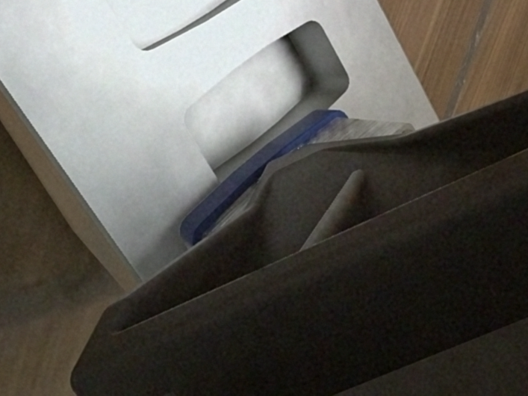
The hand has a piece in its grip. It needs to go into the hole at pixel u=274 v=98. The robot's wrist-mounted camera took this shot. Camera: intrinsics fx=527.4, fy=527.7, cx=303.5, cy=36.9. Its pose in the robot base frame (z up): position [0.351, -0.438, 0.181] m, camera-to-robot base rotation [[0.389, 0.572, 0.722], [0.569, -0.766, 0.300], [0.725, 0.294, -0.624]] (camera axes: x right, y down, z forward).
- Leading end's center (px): [273, 195]
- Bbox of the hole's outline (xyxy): [174, 12, 355, 196]
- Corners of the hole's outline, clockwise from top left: [174, 110], [314, 12], [355, 88], [228, 196]
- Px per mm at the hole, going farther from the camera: 3.0
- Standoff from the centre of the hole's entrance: 6.0 mm
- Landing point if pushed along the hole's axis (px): [263, 192]
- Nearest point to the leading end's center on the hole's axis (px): [284, 98]

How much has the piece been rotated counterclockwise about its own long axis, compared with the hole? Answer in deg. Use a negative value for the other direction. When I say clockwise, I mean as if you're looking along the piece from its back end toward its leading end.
0

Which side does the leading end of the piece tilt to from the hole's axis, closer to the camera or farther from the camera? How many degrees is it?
Farther, 1 degree

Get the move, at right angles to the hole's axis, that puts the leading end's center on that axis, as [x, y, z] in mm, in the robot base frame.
[-10.3, 22.8, -8.4]

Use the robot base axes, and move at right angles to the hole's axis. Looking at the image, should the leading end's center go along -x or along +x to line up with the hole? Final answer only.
-x

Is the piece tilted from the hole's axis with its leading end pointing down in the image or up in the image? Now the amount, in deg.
Up, 1 degree

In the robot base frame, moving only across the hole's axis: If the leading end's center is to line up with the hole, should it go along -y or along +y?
+y

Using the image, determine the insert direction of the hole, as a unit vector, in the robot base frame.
[0.45, -0.12, -0.88]

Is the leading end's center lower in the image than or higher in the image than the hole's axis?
Lower
